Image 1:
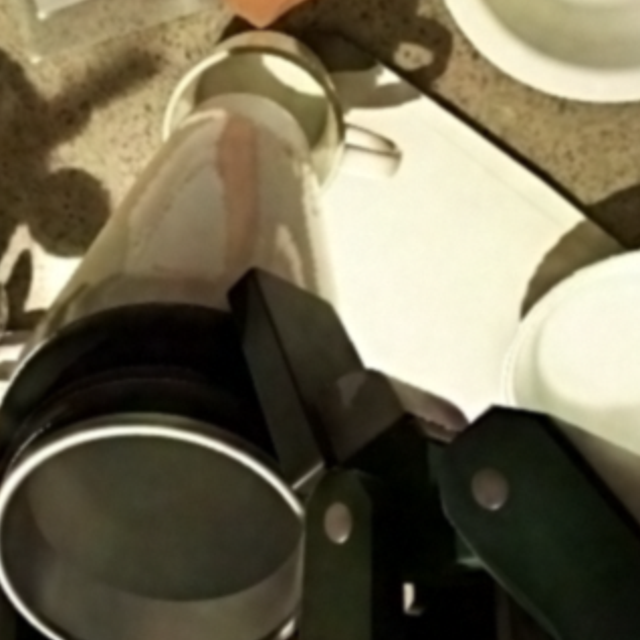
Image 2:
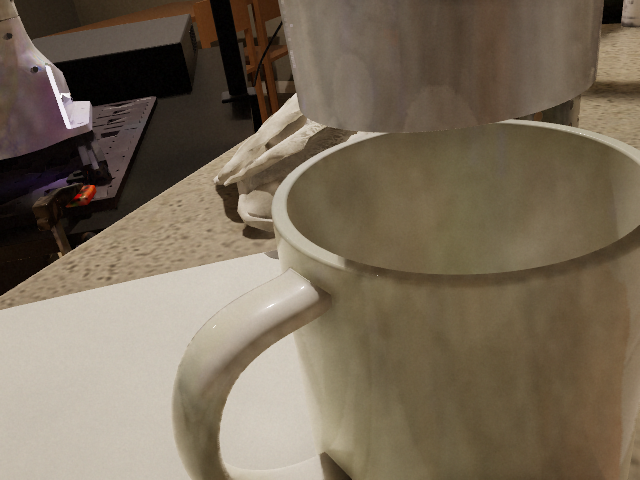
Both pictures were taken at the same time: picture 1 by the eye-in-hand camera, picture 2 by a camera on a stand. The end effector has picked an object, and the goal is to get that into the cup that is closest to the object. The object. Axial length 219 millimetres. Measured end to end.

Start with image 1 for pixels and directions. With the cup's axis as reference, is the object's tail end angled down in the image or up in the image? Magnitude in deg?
1 degree down

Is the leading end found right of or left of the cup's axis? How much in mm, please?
5.6 mm left

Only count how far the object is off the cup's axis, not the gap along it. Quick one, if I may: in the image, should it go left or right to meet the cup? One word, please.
right

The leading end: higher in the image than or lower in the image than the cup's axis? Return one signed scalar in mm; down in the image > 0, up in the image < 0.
7.4

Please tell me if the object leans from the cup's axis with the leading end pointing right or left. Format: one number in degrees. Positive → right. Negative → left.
-1
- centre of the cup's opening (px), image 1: x=253, y=139
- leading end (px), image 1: x=239, y=165
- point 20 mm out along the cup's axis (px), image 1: x=250, y=149
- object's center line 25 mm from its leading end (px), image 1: x=235, y=181
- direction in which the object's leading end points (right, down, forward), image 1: [0.05, -0.36, 0.93]
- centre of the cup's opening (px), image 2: x=456, y=179
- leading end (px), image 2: x=439, y=83
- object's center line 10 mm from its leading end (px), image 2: x=436, y=41
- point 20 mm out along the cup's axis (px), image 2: x=455, y=99
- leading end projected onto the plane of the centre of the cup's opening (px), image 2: x=441, y=166
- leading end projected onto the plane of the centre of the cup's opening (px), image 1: x=242, y=153
